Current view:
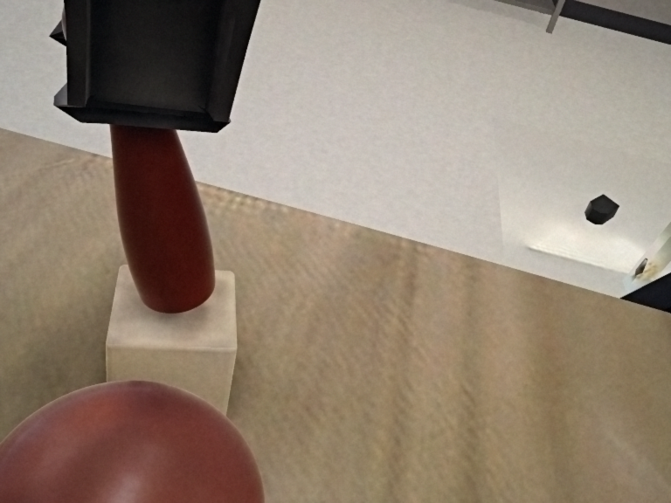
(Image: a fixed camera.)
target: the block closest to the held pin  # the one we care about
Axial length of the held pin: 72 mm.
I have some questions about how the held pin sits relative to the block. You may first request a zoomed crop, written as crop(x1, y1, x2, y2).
crop(50, 80, 420, 450)
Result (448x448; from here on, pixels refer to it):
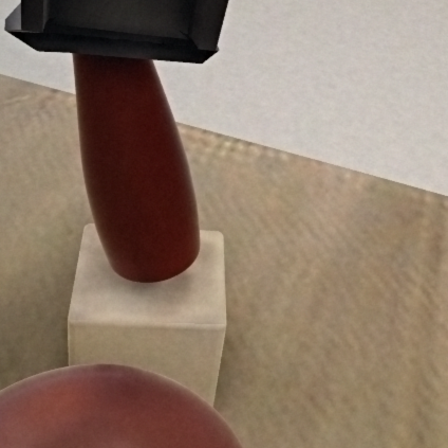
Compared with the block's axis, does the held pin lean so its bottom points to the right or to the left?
Right
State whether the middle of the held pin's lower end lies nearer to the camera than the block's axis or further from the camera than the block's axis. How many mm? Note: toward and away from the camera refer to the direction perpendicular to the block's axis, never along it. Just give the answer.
Nearer, 0.4 mm
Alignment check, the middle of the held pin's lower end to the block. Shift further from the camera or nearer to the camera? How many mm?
Further, 0.4 mm
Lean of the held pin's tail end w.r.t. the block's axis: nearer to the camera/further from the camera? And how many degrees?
Nearer, 1.8°
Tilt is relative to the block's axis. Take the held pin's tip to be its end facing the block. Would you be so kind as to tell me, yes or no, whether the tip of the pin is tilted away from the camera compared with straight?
Yes
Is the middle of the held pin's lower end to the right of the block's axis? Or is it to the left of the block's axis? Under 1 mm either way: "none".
none
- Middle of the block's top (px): (152, 269)
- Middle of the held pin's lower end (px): (155, 252)
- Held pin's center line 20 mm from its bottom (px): (137, 172)
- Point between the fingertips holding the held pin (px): (90, 8)
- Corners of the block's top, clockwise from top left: (84, 219), (224, 228), (227, 323), (66, 318)
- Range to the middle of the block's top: 16.1 cm
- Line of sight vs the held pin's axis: 47.9°
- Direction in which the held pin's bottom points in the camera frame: [0.00, 0.76, 0.65]
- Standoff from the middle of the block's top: 4.9 mm
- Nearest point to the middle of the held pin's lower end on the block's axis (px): (153, 251)
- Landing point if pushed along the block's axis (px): (153, 270)
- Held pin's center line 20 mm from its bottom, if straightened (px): (161, 170)
